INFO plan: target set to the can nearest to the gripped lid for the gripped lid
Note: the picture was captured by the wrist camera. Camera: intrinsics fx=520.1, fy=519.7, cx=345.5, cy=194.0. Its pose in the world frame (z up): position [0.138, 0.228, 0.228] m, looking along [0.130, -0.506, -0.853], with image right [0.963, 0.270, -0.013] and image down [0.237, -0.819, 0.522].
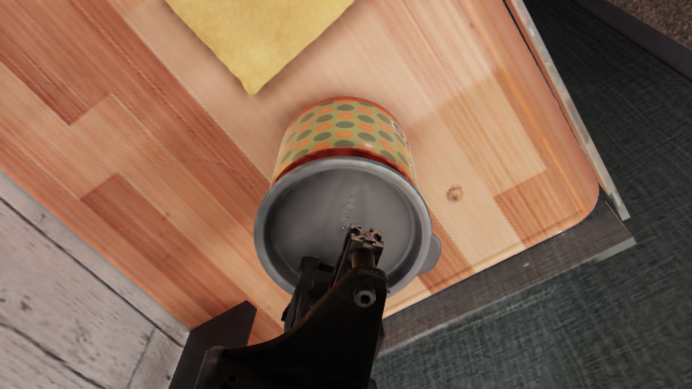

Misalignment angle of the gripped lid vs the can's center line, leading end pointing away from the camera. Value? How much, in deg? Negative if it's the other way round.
3
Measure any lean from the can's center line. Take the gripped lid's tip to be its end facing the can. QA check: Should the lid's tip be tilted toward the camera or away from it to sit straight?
The tip should be tilted 3° toward the camera.
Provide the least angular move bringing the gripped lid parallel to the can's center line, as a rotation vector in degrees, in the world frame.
[4, -1, 0]
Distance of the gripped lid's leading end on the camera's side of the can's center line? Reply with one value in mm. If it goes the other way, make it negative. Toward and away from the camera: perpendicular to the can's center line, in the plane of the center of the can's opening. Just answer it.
2.9
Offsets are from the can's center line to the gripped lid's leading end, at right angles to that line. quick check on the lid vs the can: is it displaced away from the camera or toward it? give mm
toward the camera, 2.9 mm
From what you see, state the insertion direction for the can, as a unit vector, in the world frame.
[0.00, 0.00, -1.00]
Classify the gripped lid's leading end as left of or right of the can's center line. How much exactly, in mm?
Left, 0.1 mm
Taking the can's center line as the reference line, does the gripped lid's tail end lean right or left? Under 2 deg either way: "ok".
ok
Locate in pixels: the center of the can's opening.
(343, 217)
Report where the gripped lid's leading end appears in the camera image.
(343, 230)
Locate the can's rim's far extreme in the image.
(341, 276)
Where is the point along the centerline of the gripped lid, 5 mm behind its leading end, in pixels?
(343, 237)
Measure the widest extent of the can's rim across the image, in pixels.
151 px
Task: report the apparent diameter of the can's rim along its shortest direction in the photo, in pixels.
125 px
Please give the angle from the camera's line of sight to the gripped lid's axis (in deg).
32 deg
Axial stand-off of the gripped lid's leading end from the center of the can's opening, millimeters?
12.8 mm
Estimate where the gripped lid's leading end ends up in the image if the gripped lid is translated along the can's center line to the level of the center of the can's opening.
(343, 211)
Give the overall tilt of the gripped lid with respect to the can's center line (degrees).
4 deg
